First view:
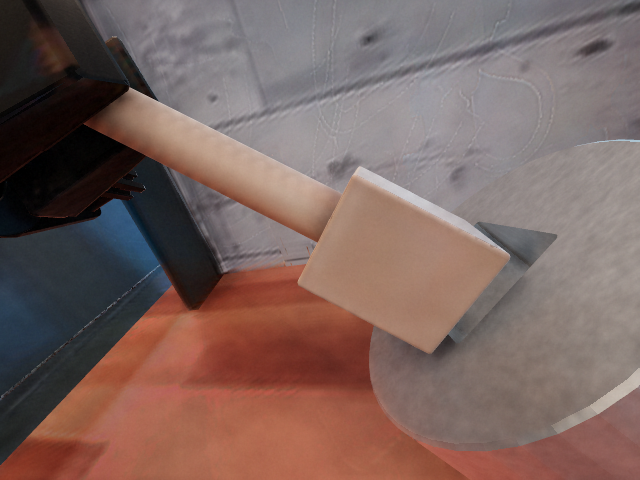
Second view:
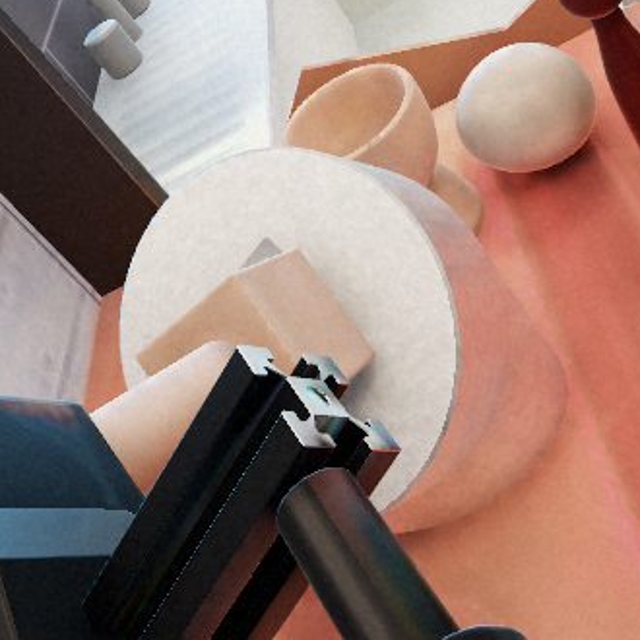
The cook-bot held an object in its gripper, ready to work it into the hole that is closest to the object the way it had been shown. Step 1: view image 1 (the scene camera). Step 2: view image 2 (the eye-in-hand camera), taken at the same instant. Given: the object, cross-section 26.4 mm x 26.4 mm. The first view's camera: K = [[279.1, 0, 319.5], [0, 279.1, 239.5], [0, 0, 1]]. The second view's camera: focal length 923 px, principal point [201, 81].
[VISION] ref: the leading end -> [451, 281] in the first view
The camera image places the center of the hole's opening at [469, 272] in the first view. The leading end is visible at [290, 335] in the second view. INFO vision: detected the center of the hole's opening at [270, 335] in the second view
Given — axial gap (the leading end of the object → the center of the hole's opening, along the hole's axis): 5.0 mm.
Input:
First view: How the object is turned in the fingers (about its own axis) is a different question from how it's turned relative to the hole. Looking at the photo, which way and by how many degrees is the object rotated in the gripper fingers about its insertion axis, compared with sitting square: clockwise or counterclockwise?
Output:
clockwise, 18°
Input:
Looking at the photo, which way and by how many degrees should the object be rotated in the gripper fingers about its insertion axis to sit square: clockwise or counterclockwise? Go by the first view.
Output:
counterclockwise, 18°
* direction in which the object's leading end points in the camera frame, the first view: [0.89, 0.46, -0.01]
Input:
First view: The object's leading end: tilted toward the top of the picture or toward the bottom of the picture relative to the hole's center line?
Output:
up
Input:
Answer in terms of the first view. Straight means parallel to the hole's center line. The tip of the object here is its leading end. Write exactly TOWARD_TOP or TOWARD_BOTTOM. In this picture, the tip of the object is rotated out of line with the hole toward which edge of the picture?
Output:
TOWARD_TOP
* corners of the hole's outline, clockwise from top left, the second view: [266, 235], [363, 334], [275, 439], [187, 335]
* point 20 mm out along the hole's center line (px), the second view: [223, 340]
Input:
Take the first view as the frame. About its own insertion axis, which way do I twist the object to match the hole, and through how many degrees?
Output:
Counterclockwise, through 13 degrees.
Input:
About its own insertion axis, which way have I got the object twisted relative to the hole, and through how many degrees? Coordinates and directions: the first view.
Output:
Clockwise, through 13 degrees.
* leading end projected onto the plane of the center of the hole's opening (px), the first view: [466, 293]
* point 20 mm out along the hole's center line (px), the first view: [410, 225]
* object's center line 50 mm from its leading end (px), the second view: [177, 408]
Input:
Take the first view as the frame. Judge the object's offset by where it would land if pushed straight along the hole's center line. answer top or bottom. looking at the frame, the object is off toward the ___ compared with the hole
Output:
bottom
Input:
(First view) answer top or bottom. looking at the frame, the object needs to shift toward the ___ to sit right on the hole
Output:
top
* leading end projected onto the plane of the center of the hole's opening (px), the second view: [301, 333]
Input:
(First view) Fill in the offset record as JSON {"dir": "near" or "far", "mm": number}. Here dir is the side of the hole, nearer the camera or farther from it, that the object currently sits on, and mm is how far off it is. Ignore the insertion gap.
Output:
{"dir": "near", "mm": 5.6}
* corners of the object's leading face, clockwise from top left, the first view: [467, 221], [514, 257], [431, 357], [413, 295]
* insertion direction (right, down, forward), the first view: [0.79, 0.60, 0.08]
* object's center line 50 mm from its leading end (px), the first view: [268, 186]
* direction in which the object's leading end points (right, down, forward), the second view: [0.44, 0.01, 0.90]
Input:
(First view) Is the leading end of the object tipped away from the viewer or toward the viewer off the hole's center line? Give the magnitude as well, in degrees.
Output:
toward, 3 degrees
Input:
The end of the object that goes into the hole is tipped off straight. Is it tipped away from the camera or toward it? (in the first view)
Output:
toward
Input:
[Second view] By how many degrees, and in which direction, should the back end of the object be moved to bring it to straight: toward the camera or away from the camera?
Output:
4°, away from the camera
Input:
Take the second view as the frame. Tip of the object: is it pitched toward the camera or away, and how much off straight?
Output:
Away, 4°
